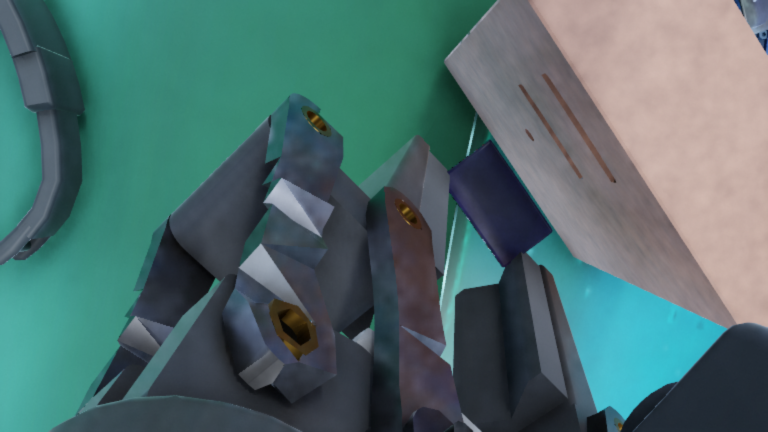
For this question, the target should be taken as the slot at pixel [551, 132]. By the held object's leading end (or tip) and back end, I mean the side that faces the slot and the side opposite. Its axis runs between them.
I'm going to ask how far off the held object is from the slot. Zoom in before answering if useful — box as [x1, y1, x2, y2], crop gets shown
[420, 50, 690, 320]
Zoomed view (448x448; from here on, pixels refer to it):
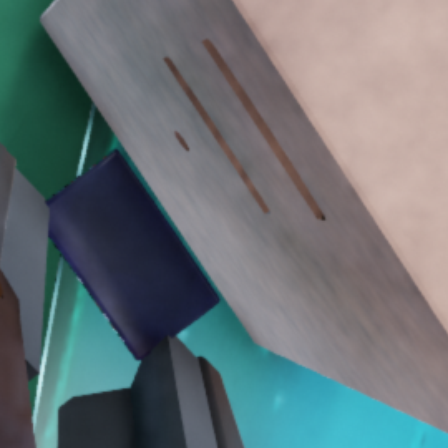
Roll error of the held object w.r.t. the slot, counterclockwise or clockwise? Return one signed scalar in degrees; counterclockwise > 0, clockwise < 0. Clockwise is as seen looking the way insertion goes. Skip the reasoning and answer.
-5
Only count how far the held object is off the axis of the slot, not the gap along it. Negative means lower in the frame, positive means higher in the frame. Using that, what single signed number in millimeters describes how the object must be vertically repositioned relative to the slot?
+7 mm
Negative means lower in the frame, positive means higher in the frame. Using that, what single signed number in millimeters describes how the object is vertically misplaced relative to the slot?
-7 mm
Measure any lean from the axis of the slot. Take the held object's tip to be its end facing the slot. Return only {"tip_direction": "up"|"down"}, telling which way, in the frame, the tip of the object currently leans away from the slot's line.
{"tip_direction": "up"}
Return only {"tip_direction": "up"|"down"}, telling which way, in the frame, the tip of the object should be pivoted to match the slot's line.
{"tip_direction": "down"}
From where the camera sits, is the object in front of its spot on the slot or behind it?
in front
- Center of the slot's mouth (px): (218, 136)
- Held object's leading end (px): (169, 225)
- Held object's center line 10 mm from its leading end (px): (114, 266)
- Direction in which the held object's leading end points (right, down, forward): [0.81, -0.59, -0.01]
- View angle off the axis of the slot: 76°
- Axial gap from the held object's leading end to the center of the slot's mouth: 15 mm
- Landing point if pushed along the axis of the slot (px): (255, 166)
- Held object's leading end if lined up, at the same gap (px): (135, 192)
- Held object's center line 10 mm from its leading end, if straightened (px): (112, 264)
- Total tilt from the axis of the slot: 2°
